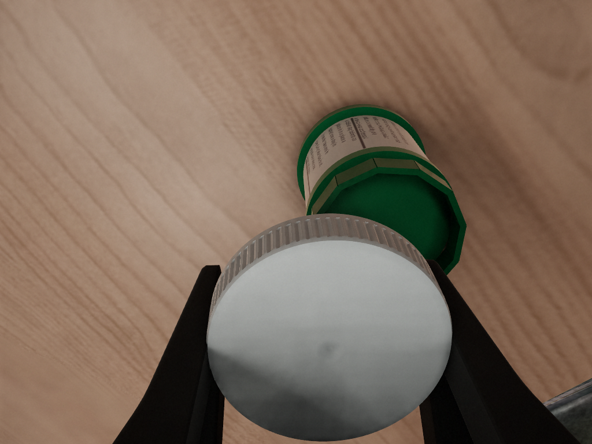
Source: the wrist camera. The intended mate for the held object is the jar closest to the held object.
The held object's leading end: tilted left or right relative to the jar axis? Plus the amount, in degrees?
left, 1 degree
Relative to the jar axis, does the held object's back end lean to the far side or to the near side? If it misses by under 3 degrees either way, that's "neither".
neither
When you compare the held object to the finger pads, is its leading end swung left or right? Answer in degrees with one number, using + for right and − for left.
0
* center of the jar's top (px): (387, 240)
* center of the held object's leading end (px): (325, 318)
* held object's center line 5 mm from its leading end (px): (328, 335)
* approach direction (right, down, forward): [-0.02, -0.42, 0.91]
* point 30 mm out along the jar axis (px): (416, 317)
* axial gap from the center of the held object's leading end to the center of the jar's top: 28 mm
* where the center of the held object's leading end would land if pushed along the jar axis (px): (317, 246)
